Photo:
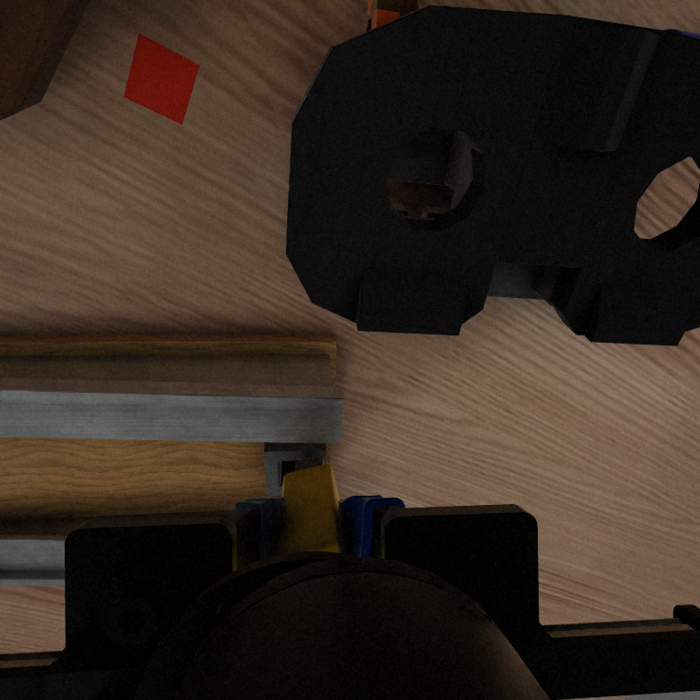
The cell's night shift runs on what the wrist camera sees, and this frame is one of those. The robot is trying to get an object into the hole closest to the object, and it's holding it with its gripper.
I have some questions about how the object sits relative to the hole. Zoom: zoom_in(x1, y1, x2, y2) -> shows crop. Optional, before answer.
zoom_in(210, 410, 370, 570)
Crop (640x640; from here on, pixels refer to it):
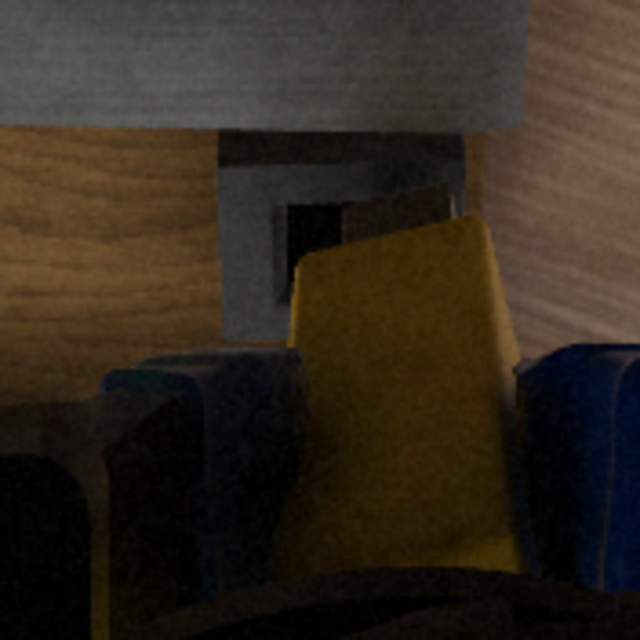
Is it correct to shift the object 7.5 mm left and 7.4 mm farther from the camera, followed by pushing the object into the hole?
No. Swing the object's back end 18° farther from the camera, pivoting on its leading end. Turn it 14° clockwise, as seen from its back end. Then make that move, and push it straight in.
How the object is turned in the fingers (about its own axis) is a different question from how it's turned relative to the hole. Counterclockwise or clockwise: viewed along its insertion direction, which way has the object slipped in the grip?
It has slipped counterclockwise in the grip.
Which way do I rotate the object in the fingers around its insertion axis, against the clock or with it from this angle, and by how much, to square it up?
With the clock, 12°
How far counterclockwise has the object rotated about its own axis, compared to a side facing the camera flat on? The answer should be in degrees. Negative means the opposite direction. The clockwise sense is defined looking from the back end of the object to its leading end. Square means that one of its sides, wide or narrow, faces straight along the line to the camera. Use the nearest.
11
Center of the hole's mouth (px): (342, 253)
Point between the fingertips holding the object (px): (414, 450)
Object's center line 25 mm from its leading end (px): (411, 347)
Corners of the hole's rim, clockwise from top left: (275, 208), (408, 203), (406, 297), (277, 302)
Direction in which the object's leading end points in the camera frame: [-0.09, -0.23, 0.97]
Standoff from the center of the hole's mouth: 4.3 mm
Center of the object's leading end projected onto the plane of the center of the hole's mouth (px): (405, 203)
